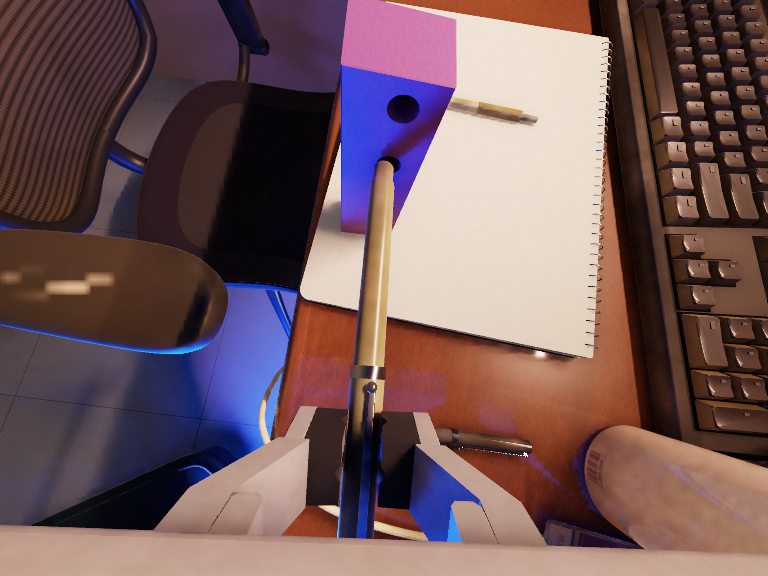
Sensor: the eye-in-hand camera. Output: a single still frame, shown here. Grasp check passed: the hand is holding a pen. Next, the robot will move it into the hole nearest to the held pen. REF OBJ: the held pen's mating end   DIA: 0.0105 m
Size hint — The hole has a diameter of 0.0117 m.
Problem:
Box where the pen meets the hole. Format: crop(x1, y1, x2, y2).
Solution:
crop(320, 120, 470, 270)
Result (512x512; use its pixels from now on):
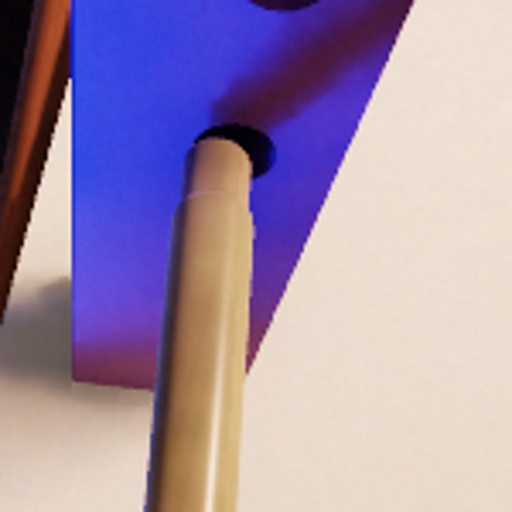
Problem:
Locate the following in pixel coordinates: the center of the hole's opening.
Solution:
[234, 154]
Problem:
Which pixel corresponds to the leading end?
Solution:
[217, 162]
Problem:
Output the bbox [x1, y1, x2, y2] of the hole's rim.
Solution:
[191, 124, 277, 181]
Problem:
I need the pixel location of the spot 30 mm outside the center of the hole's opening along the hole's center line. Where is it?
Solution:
[221, 355]
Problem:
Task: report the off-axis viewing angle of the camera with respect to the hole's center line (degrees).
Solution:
53°
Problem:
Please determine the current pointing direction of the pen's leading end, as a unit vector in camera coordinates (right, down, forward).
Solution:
[0.06, -0.94, 0.34]
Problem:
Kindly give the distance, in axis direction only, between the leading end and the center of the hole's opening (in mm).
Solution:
4.5 mm
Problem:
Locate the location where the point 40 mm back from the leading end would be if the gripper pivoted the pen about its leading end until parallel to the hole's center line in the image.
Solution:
[197, 449]
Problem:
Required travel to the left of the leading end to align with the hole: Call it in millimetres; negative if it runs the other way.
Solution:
-2.2
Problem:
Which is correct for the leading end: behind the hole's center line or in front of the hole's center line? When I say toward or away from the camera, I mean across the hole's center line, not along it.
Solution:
in front
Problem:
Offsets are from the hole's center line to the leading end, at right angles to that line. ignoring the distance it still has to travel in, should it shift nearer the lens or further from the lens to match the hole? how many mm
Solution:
further from the lens, 4.1 mm
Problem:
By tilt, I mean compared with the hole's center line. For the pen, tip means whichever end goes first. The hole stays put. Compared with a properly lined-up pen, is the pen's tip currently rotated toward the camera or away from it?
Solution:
The tip is rotated 7° away from the camera.
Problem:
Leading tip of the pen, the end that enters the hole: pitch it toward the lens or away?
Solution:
Toward the lens
